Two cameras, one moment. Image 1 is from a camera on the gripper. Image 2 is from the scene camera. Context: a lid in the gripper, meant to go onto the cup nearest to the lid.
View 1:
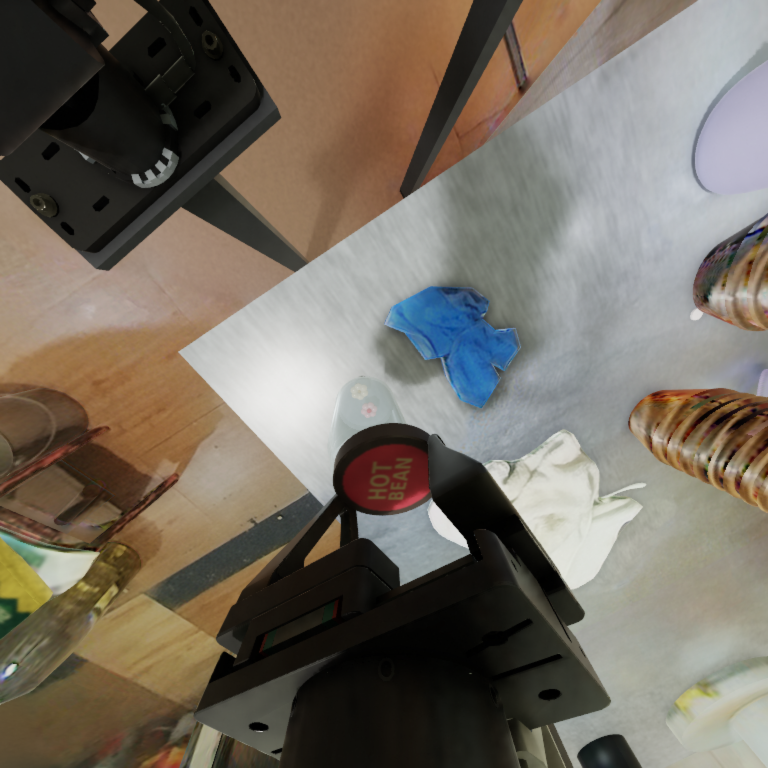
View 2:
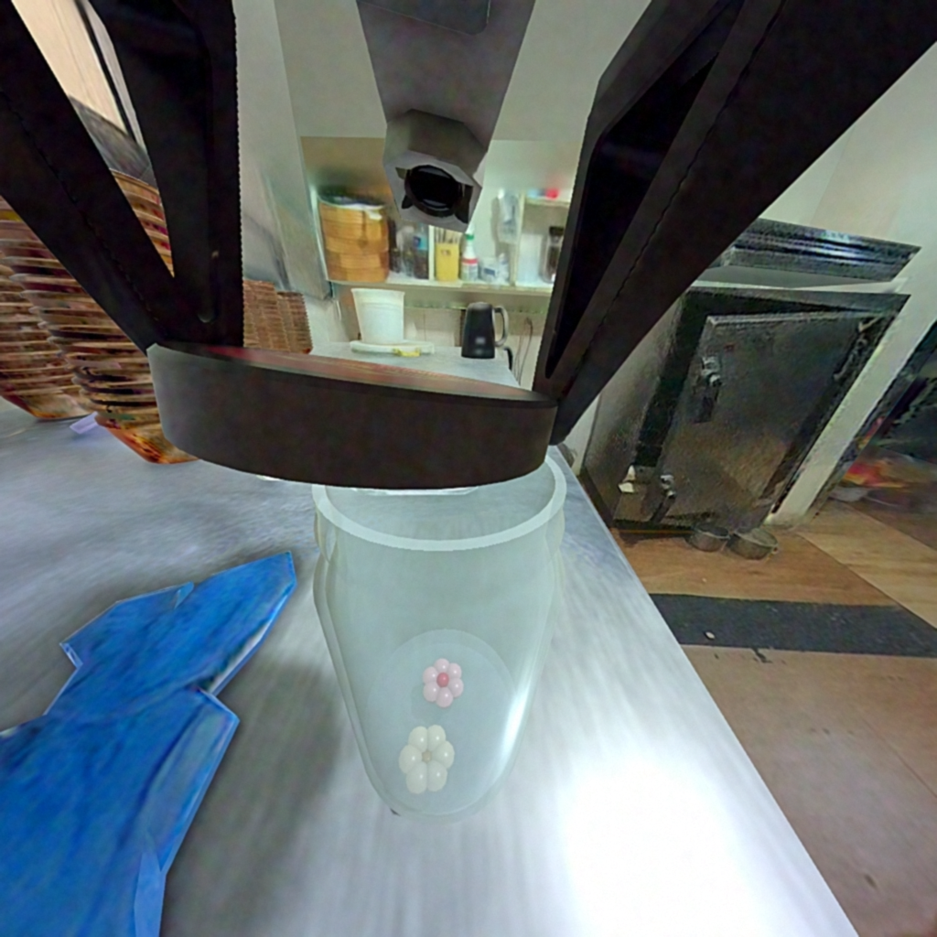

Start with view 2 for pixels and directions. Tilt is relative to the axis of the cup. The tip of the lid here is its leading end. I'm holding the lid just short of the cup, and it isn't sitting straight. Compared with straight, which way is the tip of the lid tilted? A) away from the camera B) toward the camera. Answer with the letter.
B
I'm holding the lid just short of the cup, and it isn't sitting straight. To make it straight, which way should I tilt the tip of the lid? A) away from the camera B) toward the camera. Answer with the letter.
A
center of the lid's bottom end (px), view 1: (388, 466)
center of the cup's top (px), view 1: (373, 467)
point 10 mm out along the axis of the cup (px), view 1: (374, 476)
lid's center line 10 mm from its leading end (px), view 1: (390, 478)
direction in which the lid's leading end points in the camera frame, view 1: [-0.11, -0.47, 0.88]
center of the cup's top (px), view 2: (444, 466)
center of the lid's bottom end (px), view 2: (387, 424)
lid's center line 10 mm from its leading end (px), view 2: (389, 378)
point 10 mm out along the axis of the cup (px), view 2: (444, 428)
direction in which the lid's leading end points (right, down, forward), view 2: [-0.15, 0.93, 0.32]
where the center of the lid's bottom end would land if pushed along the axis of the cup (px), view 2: (391, 468)
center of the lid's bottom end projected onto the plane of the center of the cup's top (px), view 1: (386, 456)
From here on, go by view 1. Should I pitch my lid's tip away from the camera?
Yes.
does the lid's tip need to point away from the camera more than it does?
yes
